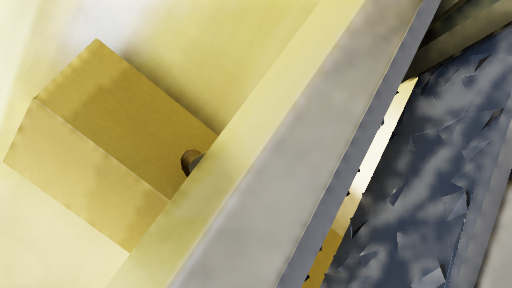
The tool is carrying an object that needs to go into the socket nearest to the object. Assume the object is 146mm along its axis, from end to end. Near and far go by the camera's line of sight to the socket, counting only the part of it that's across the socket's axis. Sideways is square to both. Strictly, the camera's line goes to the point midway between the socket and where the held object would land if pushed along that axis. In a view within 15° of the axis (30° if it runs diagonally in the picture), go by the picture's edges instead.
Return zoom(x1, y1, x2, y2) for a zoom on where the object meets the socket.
zoom(140, 140, 260, 260)
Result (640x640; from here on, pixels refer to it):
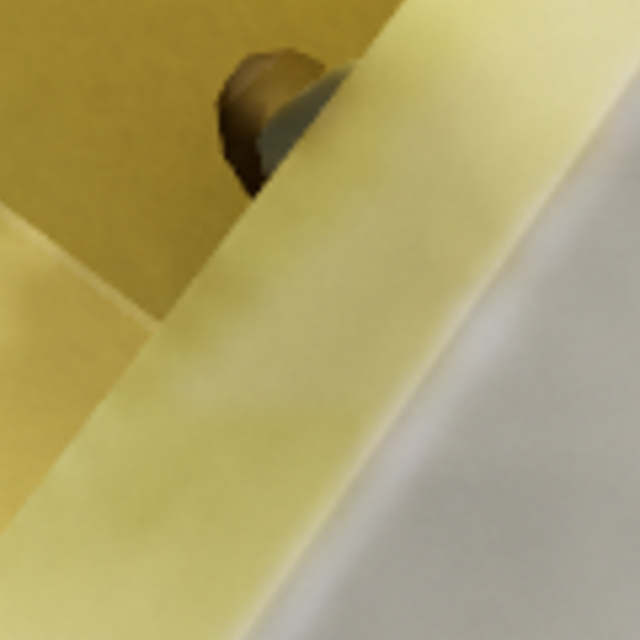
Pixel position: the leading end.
(369, 219)
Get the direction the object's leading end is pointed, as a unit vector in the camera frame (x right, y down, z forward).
[-0.52, 0.39, 0.76]
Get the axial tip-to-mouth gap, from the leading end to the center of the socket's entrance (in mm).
3 mm
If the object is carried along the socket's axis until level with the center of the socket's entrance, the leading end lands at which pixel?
(340, 241)
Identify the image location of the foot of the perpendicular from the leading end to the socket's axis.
(381, 155)
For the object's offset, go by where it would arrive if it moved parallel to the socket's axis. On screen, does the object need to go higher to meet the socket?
Yes
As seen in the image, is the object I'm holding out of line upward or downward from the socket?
downward
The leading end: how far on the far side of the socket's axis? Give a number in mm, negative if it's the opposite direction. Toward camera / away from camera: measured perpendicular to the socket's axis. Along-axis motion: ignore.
-3
